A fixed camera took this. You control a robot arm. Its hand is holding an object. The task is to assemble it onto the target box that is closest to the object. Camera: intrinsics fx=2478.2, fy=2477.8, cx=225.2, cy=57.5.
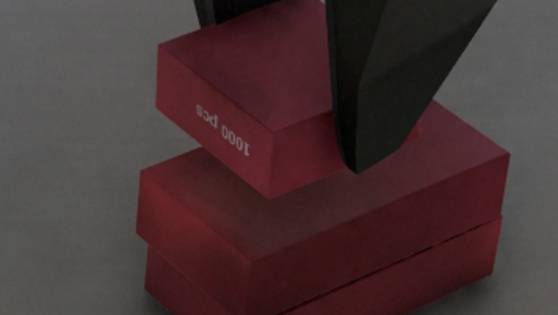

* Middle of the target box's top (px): (327, 160)
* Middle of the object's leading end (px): (286, 123)
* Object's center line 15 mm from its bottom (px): (290, 64)
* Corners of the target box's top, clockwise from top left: (138, 168), (396, 69), (512, 152), (249, 263)
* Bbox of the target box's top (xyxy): [138, 69, 512, 263]
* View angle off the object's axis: 55°
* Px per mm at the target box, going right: 4.7
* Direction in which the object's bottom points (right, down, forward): [-0.04, 0.84, 0.55]
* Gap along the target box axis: 8.8 mm
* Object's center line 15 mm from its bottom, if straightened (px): (290, 64)
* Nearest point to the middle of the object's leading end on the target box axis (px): (330, 127)
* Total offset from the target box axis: 9.3 mm
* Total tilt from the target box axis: 0°
